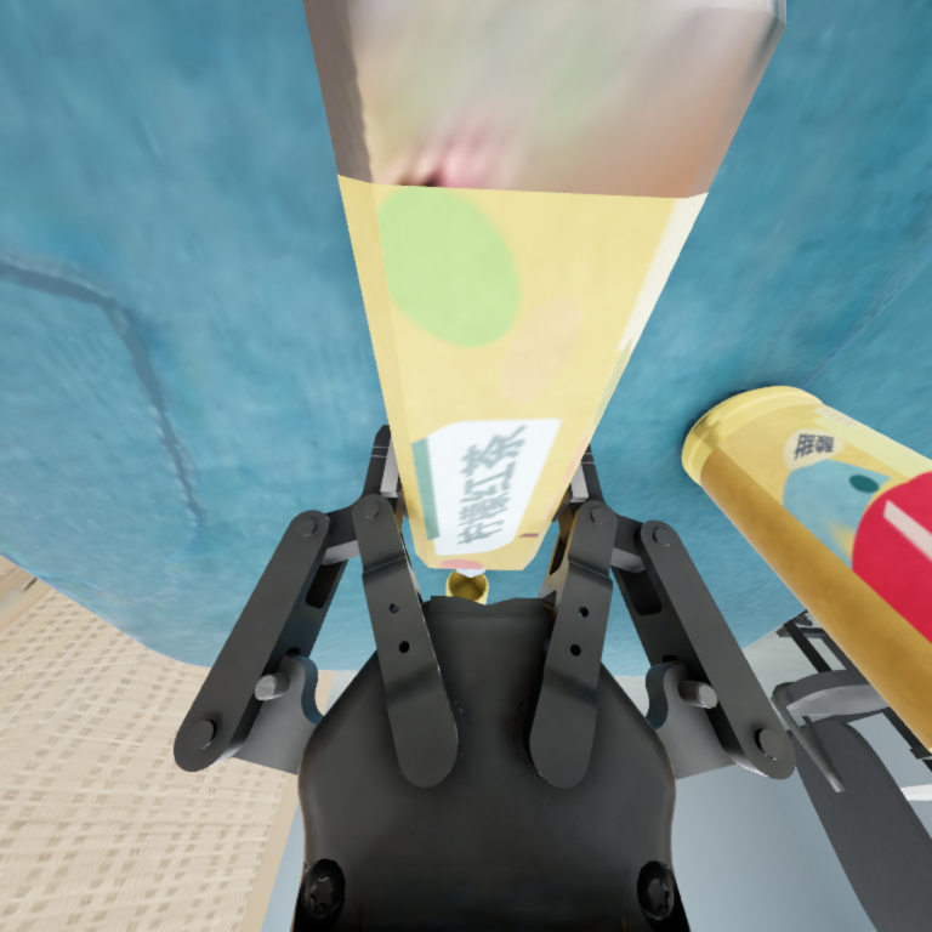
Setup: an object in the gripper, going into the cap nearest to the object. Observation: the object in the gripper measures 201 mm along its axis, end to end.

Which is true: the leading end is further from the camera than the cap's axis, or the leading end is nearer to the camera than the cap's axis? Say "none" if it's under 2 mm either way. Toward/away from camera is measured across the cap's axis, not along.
Further
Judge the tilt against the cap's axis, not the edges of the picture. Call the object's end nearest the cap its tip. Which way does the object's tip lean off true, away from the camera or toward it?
Away
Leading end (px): [470, 559]
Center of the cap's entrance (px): [467, 584]
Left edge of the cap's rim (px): [448, 582]
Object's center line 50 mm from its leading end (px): [475, 518]
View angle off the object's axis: 24 degrees
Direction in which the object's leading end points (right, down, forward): [-0.03, 0.65, 0.76]
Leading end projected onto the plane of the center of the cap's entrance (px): [468, 579]
